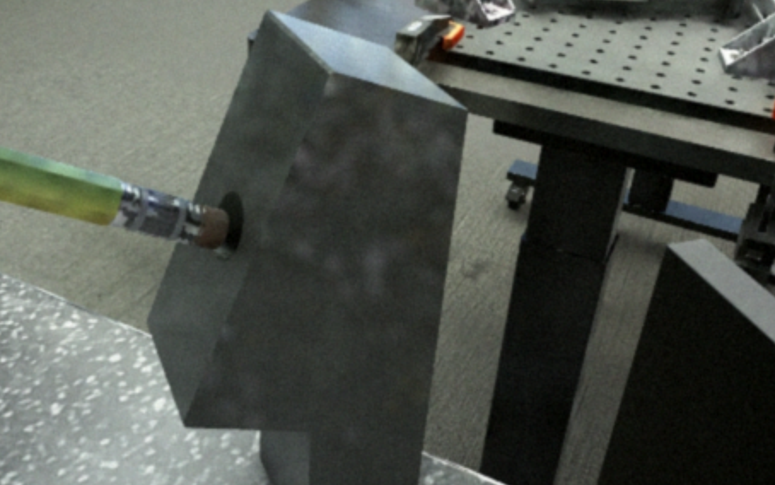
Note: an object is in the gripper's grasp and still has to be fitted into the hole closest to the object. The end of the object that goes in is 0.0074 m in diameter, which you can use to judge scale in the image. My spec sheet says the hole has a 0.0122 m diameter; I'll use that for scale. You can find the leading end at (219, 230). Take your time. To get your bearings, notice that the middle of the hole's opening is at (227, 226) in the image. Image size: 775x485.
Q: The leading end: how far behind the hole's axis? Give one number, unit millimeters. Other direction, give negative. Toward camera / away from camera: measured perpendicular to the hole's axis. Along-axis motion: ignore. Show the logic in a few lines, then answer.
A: Leading end at (219, 230), hole at (227, 226)
Gap along the axis ≈ 1.9 mm
Pushed straight in, it lands at (229, 232)
Its miss has a component of 3.7 px toward the viewer
Scale that way ≈ 2.49 px/mm
Offset = 3.7 / 2.49 = 1.5 mm
=> -1.5
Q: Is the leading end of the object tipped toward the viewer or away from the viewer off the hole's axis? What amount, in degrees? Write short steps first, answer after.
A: If it were straight, the object would be seen about 66° from end-on
It's seen about 63° from end-on
Its back end leans 66 - 63 = 3° toward the viewer, so its leading end points away from the viewer
=> away, 3°
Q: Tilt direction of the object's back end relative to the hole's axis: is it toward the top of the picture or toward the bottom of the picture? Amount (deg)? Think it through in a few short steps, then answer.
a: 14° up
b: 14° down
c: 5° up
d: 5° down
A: Leading end at (219, 230)
30 mm back along its center line: (46, 185)
If it were straight, that would be at (41, 201)
The difference has a component of 16.3 px toward the top of the picture
At about 6.65 px/mm, that's 16.3 / 6.65 = 2.5 mm
Its back end leans asin(2.5 / 30) = 5° that way, so its leading end points toward the bottom of the picture
=> c
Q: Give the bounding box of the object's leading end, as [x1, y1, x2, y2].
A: [209, 210, 230, 250]
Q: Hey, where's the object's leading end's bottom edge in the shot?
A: (214, 250)
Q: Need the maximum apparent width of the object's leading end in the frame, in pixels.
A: 40 px
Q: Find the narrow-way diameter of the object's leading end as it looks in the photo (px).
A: 18 px
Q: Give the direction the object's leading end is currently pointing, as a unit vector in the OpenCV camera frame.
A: [0.81, 0.26, 0.53]
